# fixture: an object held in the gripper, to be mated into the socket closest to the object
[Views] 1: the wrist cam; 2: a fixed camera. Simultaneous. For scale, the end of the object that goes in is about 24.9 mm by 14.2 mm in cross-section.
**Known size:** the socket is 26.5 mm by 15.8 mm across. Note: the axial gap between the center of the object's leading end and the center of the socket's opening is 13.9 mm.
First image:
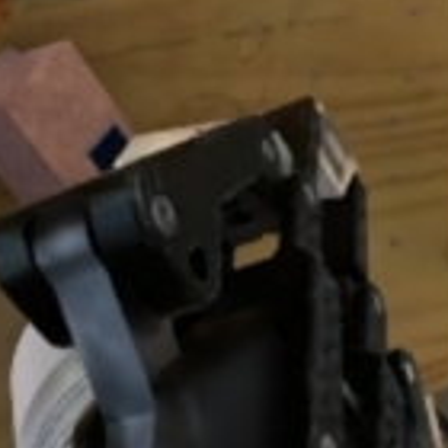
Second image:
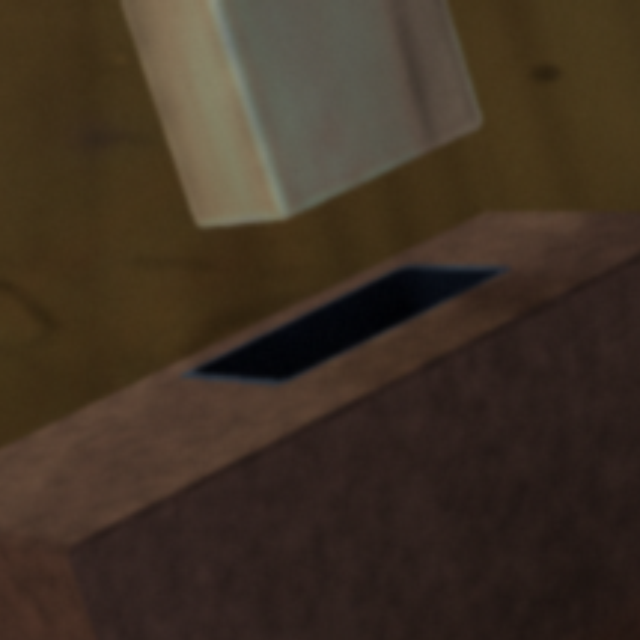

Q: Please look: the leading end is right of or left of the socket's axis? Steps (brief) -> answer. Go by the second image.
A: Leading end at [341, 178], socket at [345, 321]
Gap along the axis ≈ 13.9 mm
Pushed straight in, it lands at [383, 319]
Its miss has a component of 37.2 px right
Scale that way ≈ 10.74 px/mm
Offset = 37.2 / 10.74 = 3.5 mm
So: right

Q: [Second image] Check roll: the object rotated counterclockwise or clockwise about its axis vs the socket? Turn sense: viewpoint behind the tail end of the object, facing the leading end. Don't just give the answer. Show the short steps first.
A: Across its leading end, its midline runs from [238, 226] to [439, 132]
Matched to the socket, that would run from [235, 226] to [443, 131]
So it's rolled about 3° counterclockwise
So: counterclockwise

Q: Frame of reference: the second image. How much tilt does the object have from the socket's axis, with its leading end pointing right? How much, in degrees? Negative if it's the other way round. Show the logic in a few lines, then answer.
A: Leading end at [341, 178]
10 mm back along its center line: [307, 73]
If it were straight, that would be at [310, 73]
The difference has a component of 2.2 px left
At about 11.11 px/mm, that's 2.2 / 11.11 = 0.2 mm
Its tail end leans asin(0.2 / 10) = 1° that way, so its leading end points right
So: +1

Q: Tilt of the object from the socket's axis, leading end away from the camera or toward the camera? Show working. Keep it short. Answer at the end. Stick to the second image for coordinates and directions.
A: If it were straight, the object would be seen about 79° from end-on
It's seen about 81° from end-on
Its tail end leans 81 - 79 = 2° away from the camera, so its leading end points toward the camera
So: toward

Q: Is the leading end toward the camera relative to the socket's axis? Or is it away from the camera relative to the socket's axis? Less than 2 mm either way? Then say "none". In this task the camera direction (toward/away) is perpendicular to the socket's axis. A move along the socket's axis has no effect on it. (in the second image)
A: toward

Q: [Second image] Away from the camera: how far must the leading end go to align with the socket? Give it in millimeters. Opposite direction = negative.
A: +3.6
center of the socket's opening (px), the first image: [123, 167]
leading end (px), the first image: [143, 176]
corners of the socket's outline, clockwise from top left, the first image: [115, 124], [154, 179], [131, 210], [88, 154]
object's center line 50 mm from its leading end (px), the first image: [262, 161]
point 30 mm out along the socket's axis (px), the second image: [252, 15]
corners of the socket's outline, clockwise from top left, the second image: [189, 372], [401, 268], [502, 271], [285, 380]
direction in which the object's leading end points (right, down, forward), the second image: [0.32, 0.91, 0.27]
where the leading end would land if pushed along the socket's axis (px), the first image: [116, 179]

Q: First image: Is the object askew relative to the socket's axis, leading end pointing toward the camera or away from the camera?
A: toward
